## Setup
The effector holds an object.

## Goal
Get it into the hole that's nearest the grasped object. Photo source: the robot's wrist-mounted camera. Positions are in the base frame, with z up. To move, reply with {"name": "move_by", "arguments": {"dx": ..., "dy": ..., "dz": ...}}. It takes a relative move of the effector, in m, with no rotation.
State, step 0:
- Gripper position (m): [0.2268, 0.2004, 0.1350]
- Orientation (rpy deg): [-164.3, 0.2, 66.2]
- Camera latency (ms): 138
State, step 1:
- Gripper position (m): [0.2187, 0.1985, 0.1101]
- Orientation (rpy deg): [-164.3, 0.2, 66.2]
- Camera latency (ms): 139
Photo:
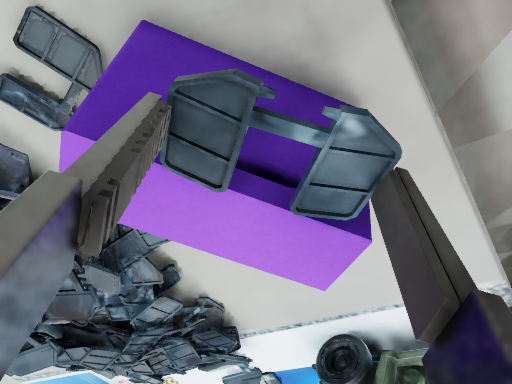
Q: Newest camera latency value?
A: 139 ms
